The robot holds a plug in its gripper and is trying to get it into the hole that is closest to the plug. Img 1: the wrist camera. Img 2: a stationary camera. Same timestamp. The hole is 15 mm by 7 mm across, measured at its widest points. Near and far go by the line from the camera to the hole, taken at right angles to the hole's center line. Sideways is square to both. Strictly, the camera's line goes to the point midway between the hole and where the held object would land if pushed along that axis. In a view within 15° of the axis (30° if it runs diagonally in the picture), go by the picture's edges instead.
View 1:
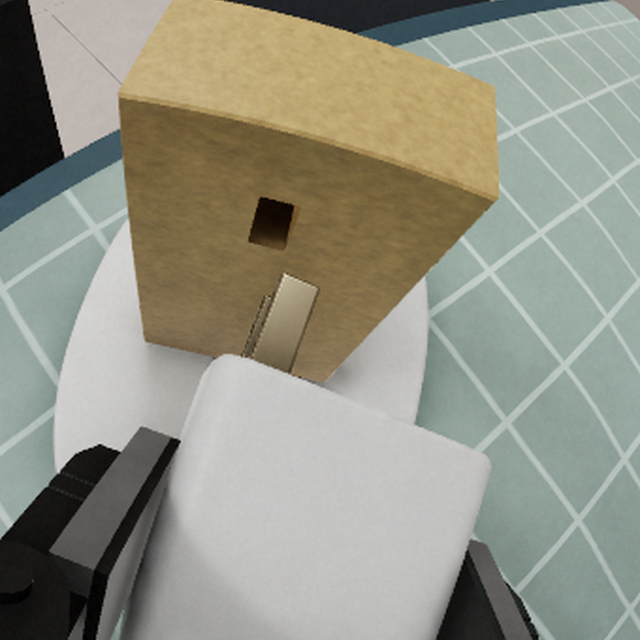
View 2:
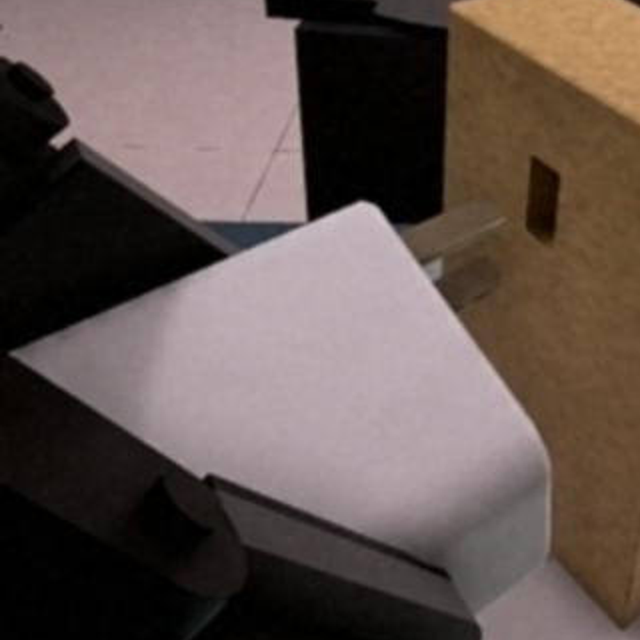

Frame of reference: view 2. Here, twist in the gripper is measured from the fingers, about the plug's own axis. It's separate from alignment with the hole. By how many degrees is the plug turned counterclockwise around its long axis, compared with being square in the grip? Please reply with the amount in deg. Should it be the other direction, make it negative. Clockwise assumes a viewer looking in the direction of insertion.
-7
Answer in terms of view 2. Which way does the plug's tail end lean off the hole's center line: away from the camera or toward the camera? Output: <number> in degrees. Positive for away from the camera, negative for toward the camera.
+11
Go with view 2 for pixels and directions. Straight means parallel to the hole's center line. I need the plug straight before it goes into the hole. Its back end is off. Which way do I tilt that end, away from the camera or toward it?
Toward the camera.
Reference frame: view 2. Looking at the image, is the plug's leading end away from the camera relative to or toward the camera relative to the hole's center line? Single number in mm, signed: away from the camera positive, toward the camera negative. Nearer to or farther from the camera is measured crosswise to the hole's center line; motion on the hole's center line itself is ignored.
-5.2
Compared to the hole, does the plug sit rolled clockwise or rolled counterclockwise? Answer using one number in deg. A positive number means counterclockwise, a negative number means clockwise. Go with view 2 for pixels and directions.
-5
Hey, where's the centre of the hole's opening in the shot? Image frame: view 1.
(272, 225)
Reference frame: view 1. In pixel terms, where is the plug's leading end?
(290, 291)
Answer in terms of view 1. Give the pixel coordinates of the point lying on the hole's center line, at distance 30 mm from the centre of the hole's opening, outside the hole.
(235, 387)
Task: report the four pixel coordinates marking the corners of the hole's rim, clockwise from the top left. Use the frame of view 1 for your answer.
(259, 196), (301, 206), (284, 251), (247, 242)
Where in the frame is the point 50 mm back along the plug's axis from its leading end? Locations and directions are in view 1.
(185, 593)
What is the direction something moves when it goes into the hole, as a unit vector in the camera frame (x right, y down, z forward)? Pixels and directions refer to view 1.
[0.16, -0.96, 0.24]
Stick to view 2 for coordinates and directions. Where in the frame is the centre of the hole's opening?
(542, 202)
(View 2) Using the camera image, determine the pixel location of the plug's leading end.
(497, 240)
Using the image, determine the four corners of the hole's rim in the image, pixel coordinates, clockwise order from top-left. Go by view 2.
(531, 153), (560, 174), (553, 251), (525, 229)
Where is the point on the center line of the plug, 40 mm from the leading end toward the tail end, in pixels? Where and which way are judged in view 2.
(210, 382)
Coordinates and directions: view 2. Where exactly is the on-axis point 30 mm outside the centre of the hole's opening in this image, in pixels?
(374, 282)
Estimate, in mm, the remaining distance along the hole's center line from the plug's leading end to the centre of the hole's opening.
13.1 mm
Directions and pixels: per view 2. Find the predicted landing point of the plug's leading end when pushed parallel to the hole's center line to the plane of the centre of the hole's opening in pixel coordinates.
(564, 206)
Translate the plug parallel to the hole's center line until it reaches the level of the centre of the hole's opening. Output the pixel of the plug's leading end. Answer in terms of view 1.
(304, 226)
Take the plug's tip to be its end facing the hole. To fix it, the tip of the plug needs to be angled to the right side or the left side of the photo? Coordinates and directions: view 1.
It needs to be angled to the left side.
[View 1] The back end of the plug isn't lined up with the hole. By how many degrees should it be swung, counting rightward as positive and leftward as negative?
+8°
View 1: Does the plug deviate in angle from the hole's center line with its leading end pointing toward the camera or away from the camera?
Toward
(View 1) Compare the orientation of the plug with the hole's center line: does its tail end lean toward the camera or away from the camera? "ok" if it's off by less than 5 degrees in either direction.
Away
